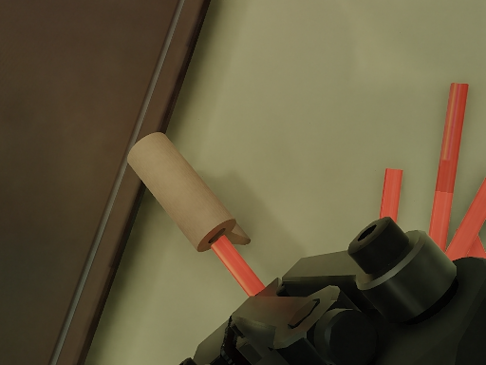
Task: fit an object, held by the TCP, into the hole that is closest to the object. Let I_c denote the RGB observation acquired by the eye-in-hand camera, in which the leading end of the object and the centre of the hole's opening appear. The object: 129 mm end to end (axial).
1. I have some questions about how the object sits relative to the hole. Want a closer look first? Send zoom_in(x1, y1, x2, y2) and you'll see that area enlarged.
zoom_in(170, 200, 280, 310)
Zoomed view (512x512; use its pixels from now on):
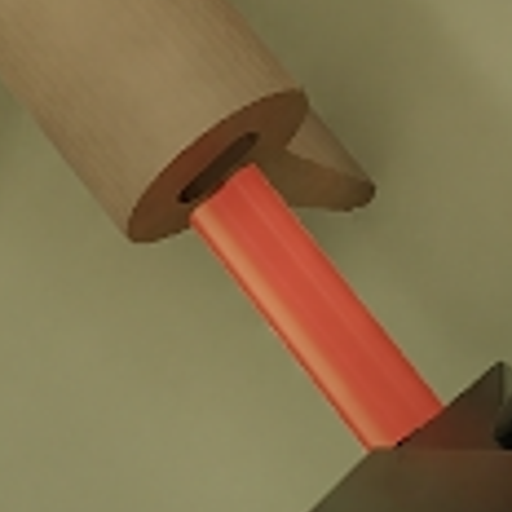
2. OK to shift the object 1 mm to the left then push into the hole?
No. That move goes the wrong way. Shift the object 1 mm to the right. Then guide it straight in.
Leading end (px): (222, 193)
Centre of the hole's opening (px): (218, 167)
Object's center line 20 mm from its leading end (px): (385, 402)
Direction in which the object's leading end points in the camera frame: [-0.60, -0.71, 0.35]
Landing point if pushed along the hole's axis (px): (206, 174)
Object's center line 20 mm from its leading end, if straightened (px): (388, 399)
